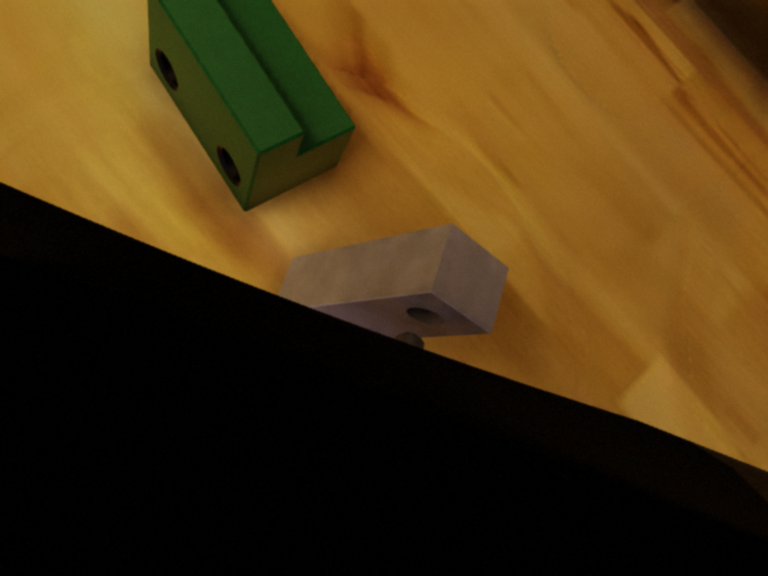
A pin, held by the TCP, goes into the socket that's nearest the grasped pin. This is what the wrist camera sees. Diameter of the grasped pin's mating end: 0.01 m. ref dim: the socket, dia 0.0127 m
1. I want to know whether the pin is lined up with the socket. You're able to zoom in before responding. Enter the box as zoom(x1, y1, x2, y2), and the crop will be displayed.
zoom(370, 270, 470, 370)
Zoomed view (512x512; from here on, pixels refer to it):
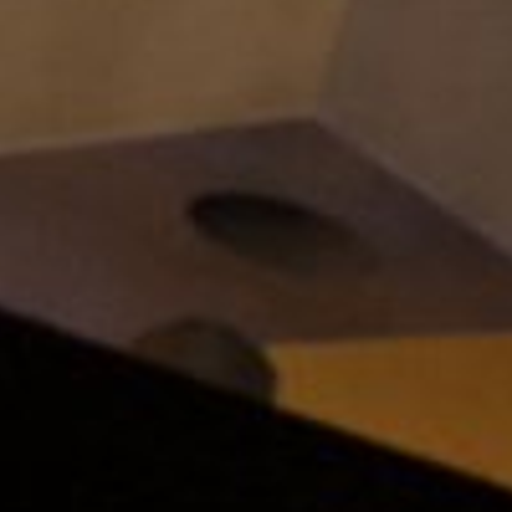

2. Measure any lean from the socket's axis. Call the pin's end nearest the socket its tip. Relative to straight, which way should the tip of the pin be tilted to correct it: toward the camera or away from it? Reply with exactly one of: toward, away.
toward

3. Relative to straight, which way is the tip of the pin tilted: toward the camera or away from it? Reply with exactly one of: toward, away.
away

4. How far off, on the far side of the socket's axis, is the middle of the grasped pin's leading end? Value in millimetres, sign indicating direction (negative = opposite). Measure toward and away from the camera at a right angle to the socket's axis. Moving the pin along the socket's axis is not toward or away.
3

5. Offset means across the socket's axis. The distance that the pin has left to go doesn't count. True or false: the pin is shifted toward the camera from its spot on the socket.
False

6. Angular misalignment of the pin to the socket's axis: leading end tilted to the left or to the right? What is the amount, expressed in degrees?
left, 3°

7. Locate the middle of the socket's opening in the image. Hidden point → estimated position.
(284, 237)

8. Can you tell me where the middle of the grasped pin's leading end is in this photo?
(205, 351)

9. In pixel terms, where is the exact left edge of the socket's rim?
(188, 207)

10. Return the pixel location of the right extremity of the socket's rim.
(380, 267)

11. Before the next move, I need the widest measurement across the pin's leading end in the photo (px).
157 px

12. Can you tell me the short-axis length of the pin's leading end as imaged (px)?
86 px

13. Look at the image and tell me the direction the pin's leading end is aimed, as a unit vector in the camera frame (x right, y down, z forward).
[0.22, -0.77, 0.60]

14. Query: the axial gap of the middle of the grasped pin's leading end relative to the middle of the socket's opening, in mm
8 mm

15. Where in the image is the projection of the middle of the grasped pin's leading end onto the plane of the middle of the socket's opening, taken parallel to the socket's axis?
(241, 238)
